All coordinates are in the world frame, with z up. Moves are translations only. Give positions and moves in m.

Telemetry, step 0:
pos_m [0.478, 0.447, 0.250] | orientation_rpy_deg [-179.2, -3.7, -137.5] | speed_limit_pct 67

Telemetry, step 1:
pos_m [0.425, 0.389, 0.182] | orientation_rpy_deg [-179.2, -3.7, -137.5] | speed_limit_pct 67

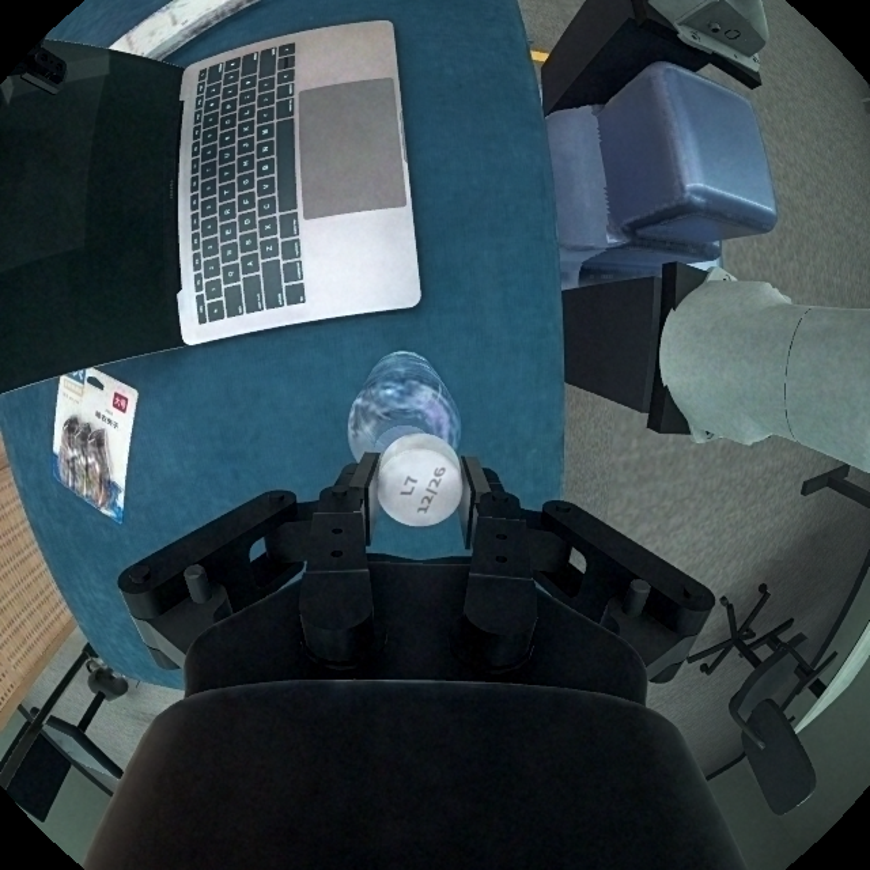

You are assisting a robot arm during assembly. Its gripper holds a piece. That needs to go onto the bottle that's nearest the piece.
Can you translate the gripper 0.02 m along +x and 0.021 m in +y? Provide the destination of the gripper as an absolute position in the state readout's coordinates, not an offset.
[0.445, 0.410, 0.182]
